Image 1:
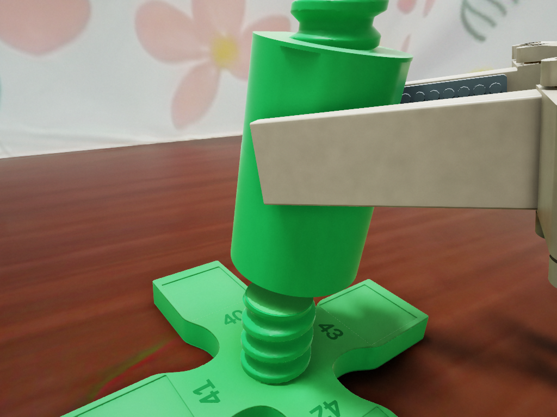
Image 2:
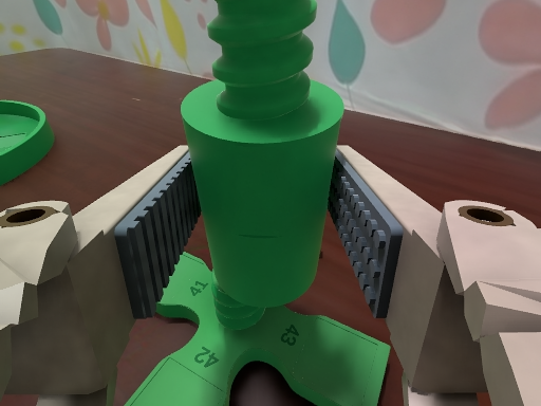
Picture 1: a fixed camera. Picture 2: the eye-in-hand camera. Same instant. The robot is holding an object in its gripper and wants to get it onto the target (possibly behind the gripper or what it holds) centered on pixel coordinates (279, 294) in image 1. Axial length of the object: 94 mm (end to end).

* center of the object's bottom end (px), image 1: (294, 256)
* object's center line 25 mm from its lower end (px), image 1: (306, 188)
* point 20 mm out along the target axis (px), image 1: (283, 237)
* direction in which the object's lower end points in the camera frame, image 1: [-0.13, 0.89, 0.44]
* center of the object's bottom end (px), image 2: (265, 260)
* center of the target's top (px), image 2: (237, 272)
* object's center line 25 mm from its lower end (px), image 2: (264, 216)
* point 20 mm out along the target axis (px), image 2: (233, 237)
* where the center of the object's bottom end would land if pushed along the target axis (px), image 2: (265, 271)
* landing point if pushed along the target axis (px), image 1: (292, 275)
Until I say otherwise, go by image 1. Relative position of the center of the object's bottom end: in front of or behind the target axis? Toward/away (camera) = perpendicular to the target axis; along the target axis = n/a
behind
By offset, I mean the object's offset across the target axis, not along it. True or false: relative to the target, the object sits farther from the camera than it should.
True
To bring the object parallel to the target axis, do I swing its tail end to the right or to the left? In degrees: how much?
4° left
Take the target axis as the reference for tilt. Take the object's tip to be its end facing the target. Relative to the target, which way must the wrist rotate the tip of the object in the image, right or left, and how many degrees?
Right, 4 degrees
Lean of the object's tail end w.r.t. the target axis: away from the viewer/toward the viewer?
toward
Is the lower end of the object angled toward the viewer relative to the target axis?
no
